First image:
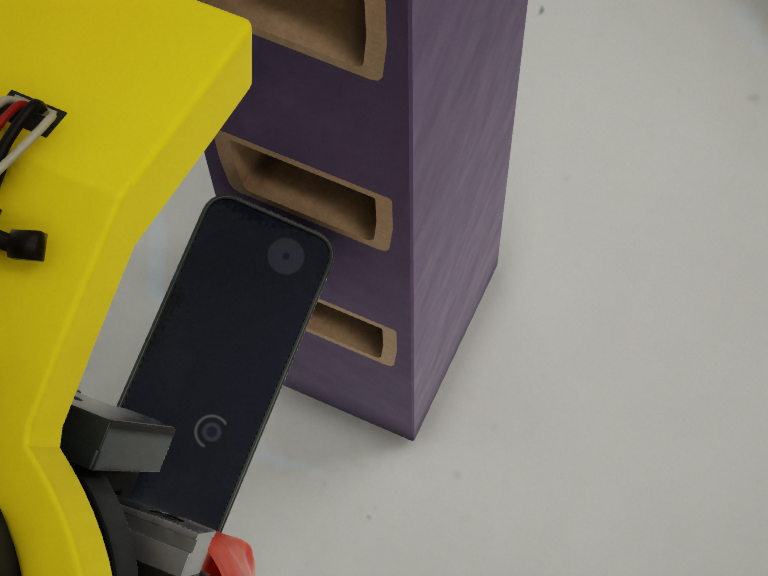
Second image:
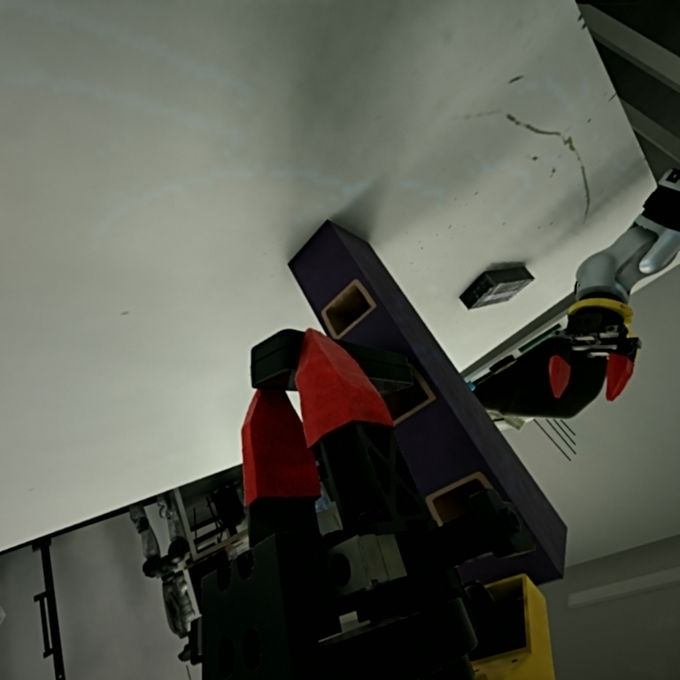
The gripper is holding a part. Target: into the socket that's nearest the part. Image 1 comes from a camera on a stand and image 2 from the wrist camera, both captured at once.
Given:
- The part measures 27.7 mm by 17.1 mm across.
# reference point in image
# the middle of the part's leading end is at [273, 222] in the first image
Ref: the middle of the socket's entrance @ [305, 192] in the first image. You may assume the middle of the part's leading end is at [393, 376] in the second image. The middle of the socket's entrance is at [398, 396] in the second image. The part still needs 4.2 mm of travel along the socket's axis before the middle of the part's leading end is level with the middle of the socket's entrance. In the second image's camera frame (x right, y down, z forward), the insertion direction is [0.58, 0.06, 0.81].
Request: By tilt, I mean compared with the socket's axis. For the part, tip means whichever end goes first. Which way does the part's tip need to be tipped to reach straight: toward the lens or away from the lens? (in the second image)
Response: Away from the lens, by 6°.
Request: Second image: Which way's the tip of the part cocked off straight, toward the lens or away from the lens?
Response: Toward
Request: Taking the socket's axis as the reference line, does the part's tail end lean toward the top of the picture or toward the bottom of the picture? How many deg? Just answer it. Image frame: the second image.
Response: 7 deg up
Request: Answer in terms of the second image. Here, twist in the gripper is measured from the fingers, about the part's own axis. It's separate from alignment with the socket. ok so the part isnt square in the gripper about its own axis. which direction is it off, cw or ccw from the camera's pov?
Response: cw
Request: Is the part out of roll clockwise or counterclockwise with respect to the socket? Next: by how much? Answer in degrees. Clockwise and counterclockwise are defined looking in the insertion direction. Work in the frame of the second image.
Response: 16 deg clockwise
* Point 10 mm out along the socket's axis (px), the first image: [282, 234]
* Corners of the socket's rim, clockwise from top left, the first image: [229, 139], [375, 198], [377, 244], [240, 188]
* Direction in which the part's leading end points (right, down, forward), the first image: [0.37, -0.91, 0.21]
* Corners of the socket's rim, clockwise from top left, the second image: [370, 395], [409, 367], [428, 398], [387, 425]
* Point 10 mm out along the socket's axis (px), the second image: [390, 397]
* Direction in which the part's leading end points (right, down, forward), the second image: [0.67, 0.16, 0.72]
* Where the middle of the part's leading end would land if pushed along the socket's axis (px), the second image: [396, 376]
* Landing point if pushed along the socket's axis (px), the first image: [282, 205]
